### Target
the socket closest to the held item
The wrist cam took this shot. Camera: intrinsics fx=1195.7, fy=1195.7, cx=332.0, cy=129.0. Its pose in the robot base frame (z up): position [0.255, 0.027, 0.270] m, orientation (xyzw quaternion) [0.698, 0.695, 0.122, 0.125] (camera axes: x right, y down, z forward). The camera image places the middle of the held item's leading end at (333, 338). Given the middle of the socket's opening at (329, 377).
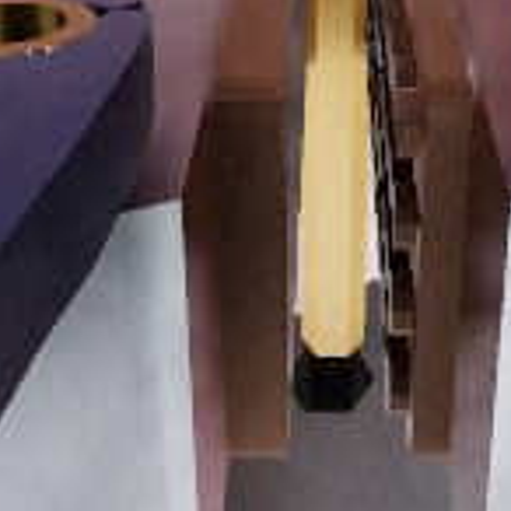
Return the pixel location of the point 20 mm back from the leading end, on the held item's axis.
(334, 175)
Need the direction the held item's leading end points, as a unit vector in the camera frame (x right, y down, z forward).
[-0.01, 0.86, 0.51]
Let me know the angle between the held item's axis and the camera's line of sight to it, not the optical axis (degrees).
49.6
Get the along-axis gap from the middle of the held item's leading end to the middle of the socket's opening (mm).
7.4
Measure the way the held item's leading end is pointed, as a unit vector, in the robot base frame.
[0.98, -0.01, -0.18]
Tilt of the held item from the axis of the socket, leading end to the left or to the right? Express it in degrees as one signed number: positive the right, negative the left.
-0.9
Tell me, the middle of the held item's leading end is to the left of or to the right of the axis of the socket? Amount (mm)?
0.4 mm right
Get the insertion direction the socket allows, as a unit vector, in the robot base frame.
[0.90, 0.00, -0.45]
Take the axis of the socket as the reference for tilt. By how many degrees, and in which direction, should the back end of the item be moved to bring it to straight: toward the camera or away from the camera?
16.1°, toward the camera
